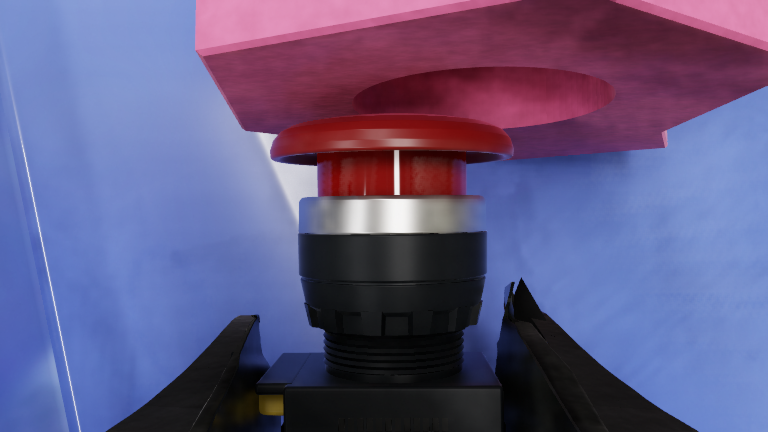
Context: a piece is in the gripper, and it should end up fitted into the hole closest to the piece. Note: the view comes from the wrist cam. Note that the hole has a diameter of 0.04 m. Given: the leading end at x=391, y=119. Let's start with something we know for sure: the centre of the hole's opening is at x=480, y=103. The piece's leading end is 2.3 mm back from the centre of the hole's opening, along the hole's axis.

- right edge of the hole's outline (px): x=612, y=100
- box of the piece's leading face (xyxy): [289, 104, 492, 130]
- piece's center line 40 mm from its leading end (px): x=394, y=376
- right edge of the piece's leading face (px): x=492, y=117
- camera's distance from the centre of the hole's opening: 11.5 cm
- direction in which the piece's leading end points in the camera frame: [-0.01, -1.00, -0.01]
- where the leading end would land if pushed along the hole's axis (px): x=391, y=104
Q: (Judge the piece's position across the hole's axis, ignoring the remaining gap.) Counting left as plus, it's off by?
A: 13.9 mm
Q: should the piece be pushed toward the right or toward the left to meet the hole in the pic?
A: toward the right
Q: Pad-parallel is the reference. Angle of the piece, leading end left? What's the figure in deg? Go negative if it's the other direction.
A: 1
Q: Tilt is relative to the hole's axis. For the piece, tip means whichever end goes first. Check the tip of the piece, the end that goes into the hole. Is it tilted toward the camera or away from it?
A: Toward the camera
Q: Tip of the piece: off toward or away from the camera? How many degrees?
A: Toward, 5°
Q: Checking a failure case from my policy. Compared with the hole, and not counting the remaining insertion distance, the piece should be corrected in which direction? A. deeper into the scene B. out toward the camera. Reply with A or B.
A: A
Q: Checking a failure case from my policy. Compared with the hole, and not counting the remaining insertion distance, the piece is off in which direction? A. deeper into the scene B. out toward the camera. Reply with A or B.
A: B
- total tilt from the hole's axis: 5°
